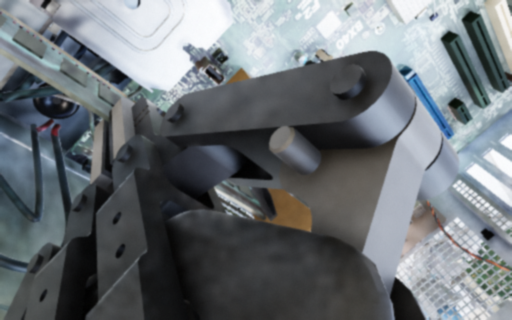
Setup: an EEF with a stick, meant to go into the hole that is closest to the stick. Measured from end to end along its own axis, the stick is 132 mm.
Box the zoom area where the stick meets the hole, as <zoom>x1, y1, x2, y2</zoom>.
<zoom>70, 60, 330, 320</zoom>
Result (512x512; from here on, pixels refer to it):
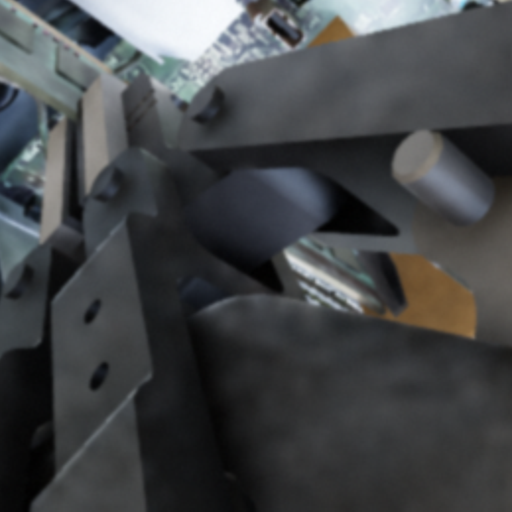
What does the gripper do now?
Shift the stick 3.7 mm up in the image and 2.7 mm away from the camera. Then guide it straight in.
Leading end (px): [365, 272]
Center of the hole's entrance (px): [374, 260]
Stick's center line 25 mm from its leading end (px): [291, 224]
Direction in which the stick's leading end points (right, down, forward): [0.65, 0.49, 0.57]
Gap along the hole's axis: 2.6 mm
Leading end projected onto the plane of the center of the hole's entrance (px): [372, 277]
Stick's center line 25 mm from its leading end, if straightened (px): [293, 225]
